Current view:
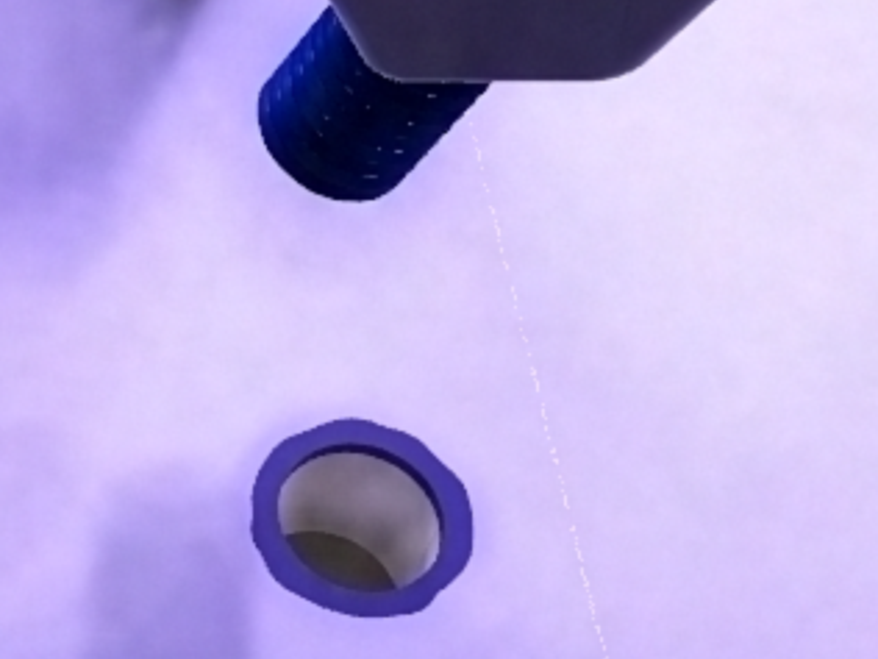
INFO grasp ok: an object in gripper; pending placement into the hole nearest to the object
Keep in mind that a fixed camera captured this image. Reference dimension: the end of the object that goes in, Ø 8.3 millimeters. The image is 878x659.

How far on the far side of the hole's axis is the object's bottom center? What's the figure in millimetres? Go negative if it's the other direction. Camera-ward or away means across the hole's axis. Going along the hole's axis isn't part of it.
7
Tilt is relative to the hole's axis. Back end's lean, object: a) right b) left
a
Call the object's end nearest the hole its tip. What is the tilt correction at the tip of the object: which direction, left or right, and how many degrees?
Right, 13°
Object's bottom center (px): [332, 132]
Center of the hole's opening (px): [361, 516]
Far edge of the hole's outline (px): [388, 450]
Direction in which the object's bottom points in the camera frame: [-0.45, 0.47, 0.76]
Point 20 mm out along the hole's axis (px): [460, 306]
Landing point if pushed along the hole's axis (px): [251, 340]
